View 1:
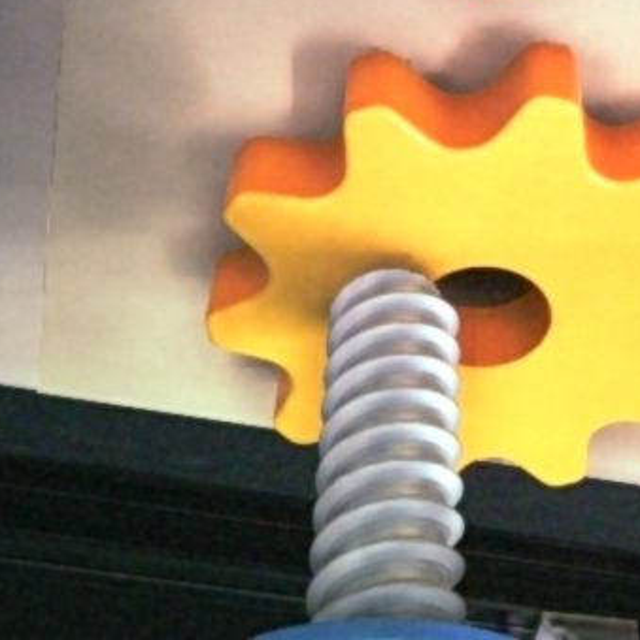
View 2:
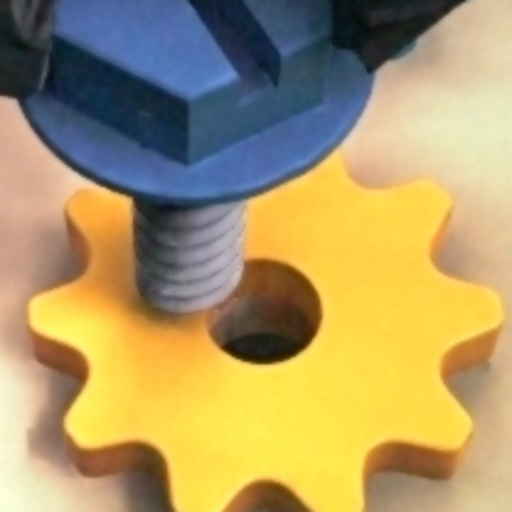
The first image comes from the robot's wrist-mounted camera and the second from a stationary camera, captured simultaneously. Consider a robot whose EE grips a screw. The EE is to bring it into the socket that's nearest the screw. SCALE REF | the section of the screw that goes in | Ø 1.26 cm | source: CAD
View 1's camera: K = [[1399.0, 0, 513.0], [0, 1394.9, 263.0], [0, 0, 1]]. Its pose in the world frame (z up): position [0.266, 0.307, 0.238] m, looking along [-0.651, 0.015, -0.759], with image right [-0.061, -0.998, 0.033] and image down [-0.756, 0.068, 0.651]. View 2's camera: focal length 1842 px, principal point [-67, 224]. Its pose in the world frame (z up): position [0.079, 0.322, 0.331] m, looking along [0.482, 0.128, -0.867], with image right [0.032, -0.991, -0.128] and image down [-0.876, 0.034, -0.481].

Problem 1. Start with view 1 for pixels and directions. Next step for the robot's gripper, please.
Shift the screw 9.1 mm right and 2.7 mm farther from the camera. Then push it straight in.
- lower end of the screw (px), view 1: [387, 310]
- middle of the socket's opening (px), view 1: [482, 319]
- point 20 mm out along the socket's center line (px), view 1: [485, 475]
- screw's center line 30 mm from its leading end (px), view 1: [379, 567]
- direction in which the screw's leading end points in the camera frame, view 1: [-0.05, -0.65, 0.76]
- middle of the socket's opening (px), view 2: [261, 310]
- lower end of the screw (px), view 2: [183, 277]
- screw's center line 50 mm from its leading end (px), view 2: [184, 29]
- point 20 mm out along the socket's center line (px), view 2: [266, 226]
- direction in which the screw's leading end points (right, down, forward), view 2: [0.12, 0.48, 0.87]
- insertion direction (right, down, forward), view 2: [0.13, 0.48, 0.87]
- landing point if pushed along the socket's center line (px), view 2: [183, 284]
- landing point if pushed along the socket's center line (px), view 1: [388, 297]
